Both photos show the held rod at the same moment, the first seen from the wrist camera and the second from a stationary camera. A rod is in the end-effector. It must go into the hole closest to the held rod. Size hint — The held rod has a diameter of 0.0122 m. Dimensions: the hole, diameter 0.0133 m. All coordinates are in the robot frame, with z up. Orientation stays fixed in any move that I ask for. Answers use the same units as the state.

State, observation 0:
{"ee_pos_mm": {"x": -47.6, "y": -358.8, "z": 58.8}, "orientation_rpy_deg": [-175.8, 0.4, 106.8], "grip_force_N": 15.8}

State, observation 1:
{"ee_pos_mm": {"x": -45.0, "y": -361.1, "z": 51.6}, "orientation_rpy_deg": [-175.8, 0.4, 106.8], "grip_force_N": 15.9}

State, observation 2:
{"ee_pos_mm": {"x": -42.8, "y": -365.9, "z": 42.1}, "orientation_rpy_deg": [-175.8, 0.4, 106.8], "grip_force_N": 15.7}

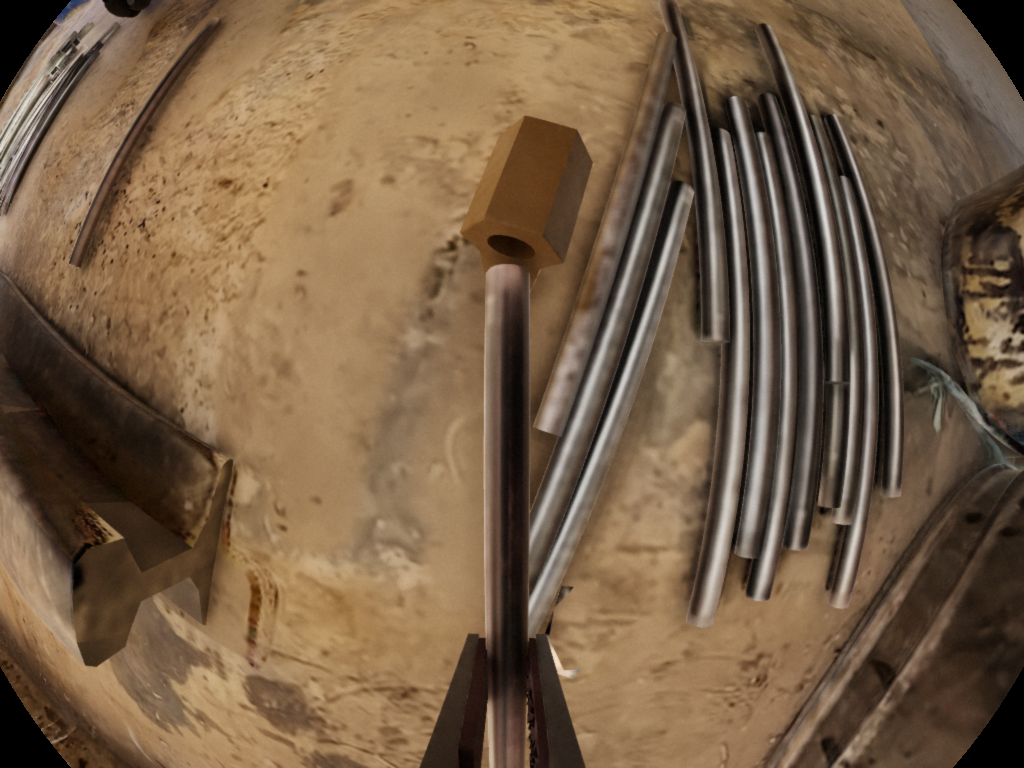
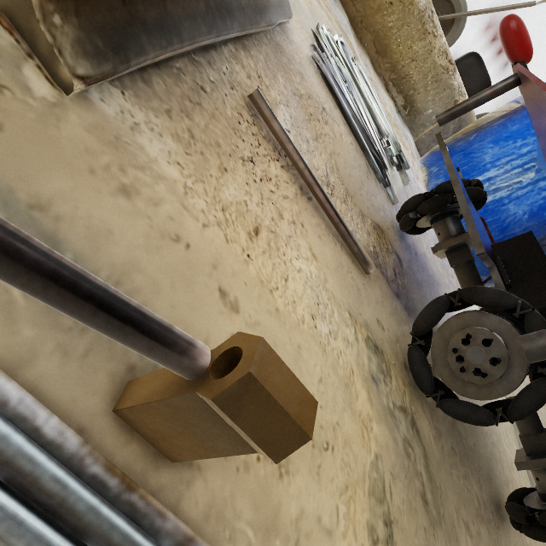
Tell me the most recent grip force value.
15.7 N

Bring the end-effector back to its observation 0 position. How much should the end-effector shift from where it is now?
{"x": -4.8, "y": 7.1, "z": 16.7}

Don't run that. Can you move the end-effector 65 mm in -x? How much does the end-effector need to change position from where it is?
{"x": -65.0, "y": 0.0, "z": 0.0}
